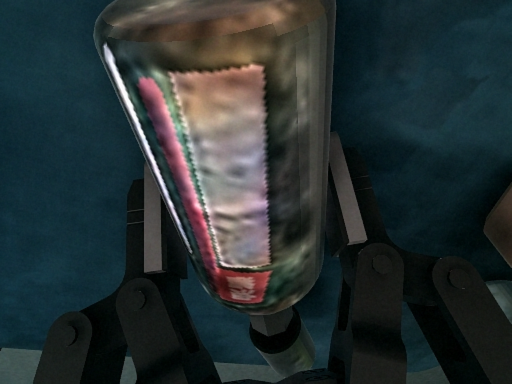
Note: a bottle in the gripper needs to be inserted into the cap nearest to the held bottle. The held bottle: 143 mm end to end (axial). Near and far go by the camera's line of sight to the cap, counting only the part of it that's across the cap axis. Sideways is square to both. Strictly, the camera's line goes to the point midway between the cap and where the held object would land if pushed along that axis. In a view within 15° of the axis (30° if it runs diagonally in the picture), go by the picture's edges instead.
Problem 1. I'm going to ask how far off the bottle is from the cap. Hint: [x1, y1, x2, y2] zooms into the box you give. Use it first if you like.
[150, 230, 300, 380]
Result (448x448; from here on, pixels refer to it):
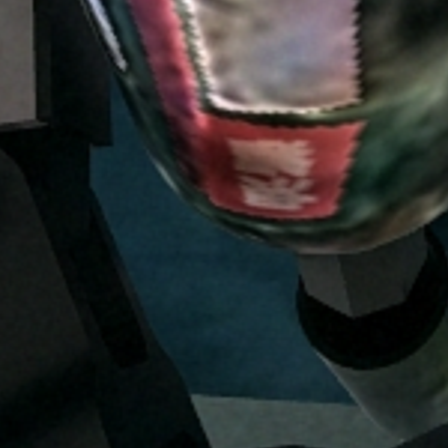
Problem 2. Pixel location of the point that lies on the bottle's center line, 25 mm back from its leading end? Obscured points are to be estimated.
[346, 175]
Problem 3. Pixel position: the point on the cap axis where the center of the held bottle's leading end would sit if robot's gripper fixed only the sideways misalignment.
[362, 270]
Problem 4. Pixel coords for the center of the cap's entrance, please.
[372, 286]
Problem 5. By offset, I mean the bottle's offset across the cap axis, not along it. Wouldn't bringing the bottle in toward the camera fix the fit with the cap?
Yes
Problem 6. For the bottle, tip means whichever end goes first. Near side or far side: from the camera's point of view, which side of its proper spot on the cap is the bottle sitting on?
Far side
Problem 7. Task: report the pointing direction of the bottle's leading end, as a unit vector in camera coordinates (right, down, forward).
[0.11, 0.71, 0.69]
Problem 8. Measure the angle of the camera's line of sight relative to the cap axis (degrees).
31 degrees
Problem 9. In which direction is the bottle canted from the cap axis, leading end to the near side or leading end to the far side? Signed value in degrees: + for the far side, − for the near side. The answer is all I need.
+9
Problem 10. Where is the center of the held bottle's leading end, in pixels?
[359, 251]
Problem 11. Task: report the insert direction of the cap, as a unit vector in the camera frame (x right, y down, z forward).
[0.34, 0.71, 0.61]
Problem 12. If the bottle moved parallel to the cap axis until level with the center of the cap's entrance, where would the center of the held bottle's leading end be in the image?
[369, 266]
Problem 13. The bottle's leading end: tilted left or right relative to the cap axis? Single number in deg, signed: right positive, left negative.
-10
